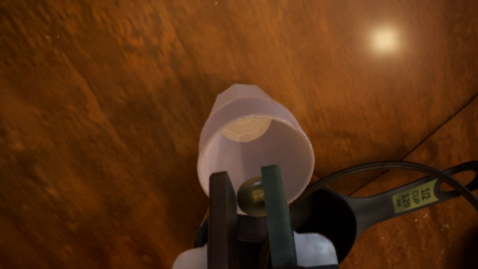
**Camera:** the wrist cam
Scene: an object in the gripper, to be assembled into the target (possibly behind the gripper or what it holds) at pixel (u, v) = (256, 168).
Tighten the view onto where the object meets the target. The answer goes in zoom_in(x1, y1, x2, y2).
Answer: zoom_in(140, 39, 370, 269)
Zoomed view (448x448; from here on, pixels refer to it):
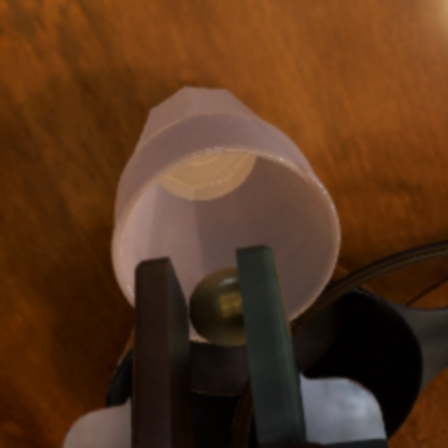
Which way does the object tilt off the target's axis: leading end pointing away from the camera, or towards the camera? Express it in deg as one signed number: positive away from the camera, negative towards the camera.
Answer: -3
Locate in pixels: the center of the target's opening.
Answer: (227, 252)
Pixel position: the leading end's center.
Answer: (228, 296)
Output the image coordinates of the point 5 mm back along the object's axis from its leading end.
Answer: (233, 312)
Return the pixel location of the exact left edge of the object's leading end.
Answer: (189, 307)
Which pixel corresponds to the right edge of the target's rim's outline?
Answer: (330, 226)
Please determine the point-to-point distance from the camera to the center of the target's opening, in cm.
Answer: 17.2 cm
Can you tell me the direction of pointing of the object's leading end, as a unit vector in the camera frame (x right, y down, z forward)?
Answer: [-0.12, -0.48, 0.87]
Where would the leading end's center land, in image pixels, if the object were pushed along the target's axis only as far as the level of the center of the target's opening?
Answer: (218, 252)
